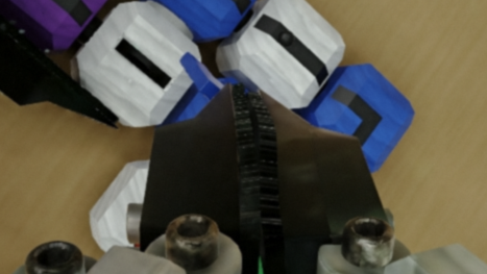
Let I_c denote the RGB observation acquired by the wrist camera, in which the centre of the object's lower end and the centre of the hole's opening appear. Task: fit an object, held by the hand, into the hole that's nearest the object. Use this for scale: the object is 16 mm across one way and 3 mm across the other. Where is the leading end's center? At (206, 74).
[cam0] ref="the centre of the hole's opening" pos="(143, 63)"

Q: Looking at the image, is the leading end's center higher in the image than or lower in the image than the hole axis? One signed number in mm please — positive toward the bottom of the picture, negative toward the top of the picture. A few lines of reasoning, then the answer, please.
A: Leading end at (206, 74), hole at (143, 63)
Gap along the axis ≈ 31.2 mm
Pushed straight in, it lands at (173, 78)
Its miss has a component of 14.2 px toward the bottom of the picture
Scale that way ≈ 3.74 px/mm
Offset = 14.2 / 3.74 = 3.8 mm
So: +3.8
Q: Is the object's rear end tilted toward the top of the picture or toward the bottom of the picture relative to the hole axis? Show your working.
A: Leading end at (206, 74)
10 mm back along its center line: (217, 88)
If it were straight, that would be at (219, 72)
The difference has a component of 16.2 px toward the bottom of the picture
At about 4.71 px/mm, that's 16.2 / 4.71 = 3.4 mm
Its rear end leans asin(3.4 / 10) = 20° that way, so its leading end points toward the top of the picture
So: Down
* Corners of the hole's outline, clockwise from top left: (123, 37), (172, 78), (163, 89), (114, 48)
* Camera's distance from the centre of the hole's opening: 18.2 cm
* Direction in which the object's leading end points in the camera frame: [-0.27, -0.42, 0.86]
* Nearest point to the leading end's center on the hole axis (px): (171, 56)
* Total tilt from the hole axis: 20°
